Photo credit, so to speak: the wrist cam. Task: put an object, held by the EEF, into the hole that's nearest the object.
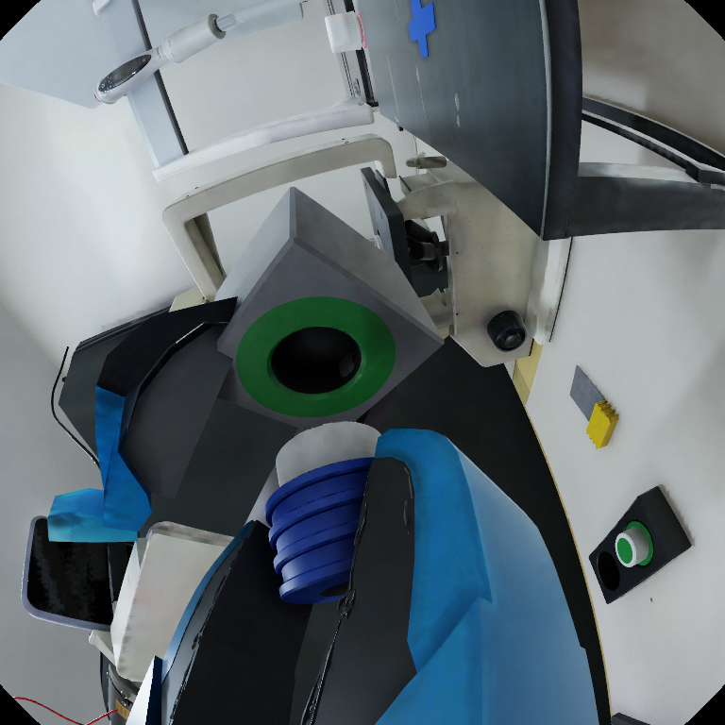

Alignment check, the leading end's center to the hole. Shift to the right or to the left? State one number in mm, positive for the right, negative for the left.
0.2
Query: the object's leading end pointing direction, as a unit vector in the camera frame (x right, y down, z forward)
[-0.28, -0.66, 0.70]
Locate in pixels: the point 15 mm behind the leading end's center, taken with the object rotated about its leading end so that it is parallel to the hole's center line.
[337, 499]
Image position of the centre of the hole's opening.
[316, 366]
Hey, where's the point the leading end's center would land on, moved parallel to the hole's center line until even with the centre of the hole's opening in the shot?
[316, 370]
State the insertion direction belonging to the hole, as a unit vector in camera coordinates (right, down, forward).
[-0.20, -0.66, 0.72]
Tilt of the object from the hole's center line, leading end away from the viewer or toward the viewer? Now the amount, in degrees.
1° toward
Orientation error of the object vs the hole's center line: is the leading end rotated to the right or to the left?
Left
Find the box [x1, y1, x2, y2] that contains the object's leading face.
[275, 419, 381, 481]
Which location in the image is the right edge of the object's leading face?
[381, 440]
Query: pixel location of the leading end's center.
[329, 454]
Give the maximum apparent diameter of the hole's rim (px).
96
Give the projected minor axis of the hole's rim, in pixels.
71
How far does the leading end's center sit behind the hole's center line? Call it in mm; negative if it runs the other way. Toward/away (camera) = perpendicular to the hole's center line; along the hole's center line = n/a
2.0
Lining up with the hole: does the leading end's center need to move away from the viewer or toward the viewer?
Toward
